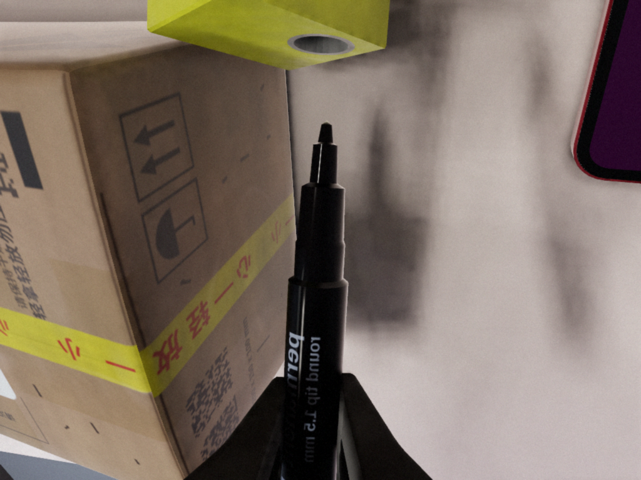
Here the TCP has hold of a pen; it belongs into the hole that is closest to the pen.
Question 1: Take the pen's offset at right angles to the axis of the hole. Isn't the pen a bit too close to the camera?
Yes
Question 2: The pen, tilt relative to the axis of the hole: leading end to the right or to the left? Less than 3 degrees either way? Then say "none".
none
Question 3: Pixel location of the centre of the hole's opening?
(321, 45)
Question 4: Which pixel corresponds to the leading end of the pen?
(326, 120)
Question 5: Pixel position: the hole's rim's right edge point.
(348, 47)
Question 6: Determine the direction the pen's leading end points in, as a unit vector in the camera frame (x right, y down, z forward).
[0.05, -0.99, -0.13]
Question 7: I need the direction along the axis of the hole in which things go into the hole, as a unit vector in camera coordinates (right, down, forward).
[0.06, -0.99, -0.13]
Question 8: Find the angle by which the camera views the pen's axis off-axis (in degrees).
82
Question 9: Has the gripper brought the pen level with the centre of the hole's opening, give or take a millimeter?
No
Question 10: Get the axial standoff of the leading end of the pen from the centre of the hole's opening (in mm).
17.0
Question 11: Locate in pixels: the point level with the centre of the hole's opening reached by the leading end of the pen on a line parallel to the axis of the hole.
(332, 41)
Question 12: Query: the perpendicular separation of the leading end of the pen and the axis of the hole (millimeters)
4.1
